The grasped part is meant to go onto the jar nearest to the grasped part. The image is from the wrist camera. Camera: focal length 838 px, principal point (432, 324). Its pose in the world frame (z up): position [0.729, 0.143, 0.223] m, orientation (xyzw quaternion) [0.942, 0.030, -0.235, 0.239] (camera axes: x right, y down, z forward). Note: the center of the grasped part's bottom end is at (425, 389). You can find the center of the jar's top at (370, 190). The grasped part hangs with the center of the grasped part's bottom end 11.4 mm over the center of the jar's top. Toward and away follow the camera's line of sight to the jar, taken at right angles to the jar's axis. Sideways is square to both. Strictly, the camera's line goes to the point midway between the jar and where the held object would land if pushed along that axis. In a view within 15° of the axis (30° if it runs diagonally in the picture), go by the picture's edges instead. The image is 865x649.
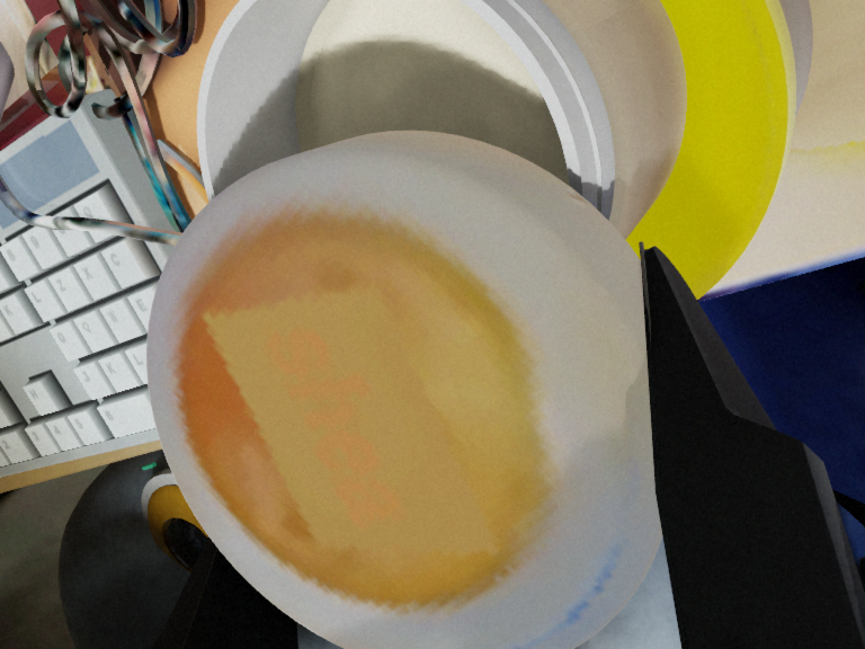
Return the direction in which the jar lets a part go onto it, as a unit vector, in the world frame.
[0.00, 0.00, -1.00]
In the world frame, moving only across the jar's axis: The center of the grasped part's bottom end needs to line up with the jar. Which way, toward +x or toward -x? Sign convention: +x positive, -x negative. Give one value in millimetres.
-13.1
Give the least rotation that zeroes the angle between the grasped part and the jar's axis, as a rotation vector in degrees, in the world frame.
[7, -4, 0]
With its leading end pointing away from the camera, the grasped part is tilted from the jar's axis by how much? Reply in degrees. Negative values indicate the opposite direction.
8.1
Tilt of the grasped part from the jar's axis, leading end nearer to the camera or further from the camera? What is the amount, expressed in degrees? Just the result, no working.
8.1° further
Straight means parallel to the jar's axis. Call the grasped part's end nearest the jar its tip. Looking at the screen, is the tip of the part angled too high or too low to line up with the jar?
Too low
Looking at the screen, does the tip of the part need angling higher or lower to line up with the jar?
Higher
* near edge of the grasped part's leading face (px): (630, 244)
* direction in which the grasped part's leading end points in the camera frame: [0.39, -0.33, 0.86]
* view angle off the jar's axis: 37.0°
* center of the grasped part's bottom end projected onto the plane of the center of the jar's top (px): (461, 350)
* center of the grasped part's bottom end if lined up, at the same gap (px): (325, 218)
